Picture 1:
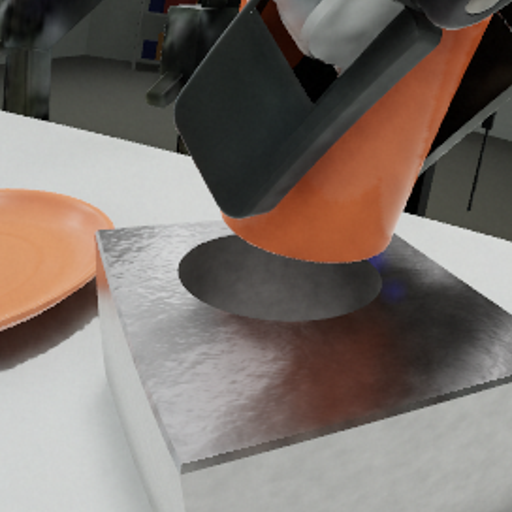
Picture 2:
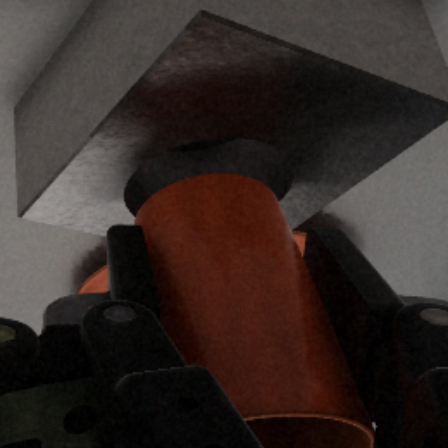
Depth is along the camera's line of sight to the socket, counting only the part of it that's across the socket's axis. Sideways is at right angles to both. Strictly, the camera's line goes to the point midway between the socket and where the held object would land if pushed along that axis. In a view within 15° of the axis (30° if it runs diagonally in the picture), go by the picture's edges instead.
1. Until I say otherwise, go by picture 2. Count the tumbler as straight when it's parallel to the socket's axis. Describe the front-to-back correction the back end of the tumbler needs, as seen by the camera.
Leaning away from the camera
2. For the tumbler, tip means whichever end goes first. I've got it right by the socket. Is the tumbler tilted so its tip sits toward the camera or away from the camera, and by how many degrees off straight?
Tip away from the camera, 5.7°
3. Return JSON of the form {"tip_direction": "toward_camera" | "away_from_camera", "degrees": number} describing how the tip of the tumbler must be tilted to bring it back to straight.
{"tip_direction": "toward_camera", "degrees": 5.7}
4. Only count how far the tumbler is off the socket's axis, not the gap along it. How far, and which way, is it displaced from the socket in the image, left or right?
1.7 mm left
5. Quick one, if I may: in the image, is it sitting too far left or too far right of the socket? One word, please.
left
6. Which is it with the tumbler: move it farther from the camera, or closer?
Move it farther from the camera, 3.2 mm.
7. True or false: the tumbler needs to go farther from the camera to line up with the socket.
True
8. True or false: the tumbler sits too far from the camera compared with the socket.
False
